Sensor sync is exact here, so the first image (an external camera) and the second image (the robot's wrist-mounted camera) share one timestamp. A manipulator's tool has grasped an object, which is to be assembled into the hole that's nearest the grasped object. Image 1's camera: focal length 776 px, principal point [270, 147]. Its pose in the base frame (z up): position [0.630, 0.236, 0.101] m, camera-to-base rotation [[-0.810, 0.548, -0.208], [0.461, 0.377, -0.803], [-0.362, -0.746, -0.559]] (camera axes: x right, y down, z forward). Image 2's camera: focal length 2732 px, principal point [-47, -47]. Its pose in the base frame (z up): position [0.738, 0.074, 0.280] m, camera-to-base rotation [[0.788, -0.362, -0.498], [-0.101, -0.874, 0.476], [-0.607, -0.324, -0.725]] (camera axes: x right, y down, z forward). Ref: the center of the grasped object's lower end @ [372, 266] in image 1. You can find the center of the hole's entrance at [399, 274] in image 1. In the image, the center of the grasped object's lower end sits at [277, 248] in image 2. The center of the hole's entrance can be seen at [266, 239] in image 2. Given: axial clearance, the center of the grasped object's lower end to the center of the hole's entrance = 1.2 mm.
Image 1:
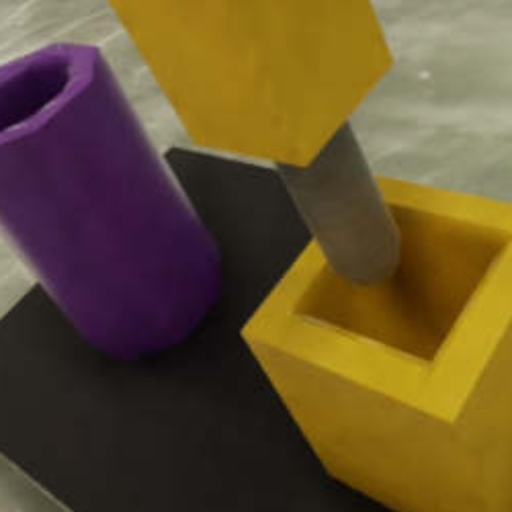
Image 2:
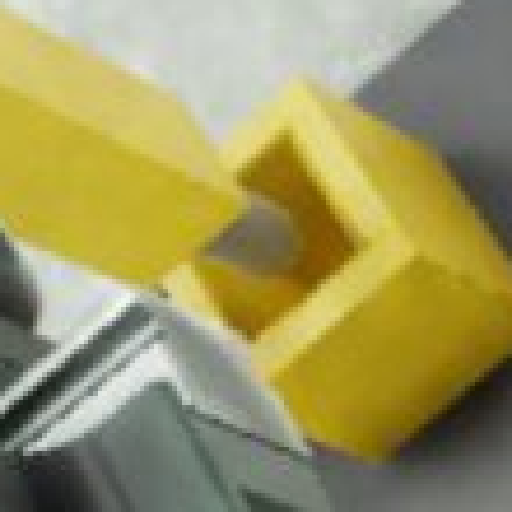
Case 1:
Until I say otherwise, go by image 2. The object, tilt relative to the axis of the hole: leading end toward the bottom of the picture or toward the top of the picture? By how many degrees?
0°
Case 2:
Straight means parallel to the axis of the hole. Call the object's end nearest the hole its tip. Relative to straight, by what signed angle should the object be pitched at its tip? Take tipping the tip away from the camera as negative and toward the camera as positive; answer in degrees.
+2°
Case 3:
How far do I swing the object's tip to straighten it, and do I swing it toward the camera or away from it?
2°, toward the camera
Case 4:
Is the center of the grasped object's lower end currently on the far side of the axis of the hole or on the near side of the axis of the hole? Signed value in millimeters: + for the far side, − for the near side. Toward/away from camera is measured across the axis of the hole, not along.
-2.6
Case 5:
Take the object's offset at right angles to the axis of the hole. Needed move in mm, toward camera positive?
-2.6 mm
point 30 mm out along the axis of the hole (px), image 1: [303, 37]
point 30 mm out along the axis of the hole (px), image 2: [105, 163]
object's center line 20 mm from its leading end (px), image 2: [177, 202]
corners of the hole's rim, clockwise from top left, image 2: [174, 230], [287, 130], [363, 248], [244, 350]
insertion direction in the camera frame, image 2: [0.61, 0.32, 0.73]
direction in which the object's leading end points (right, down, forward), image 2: [0.58, 0.31, 0.75]
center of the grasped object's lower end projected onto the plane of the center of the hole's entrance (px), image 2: [283, 251]
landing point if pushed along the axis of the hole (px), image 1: [376, 274]
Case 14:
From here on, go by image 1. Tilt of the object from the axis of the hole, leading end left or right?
right
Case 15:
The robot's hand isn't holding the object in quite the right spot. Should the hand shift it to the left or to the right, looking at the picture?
It should shift it to the right.
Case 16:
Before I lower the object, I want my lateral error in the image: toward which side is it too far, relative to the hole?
The left.
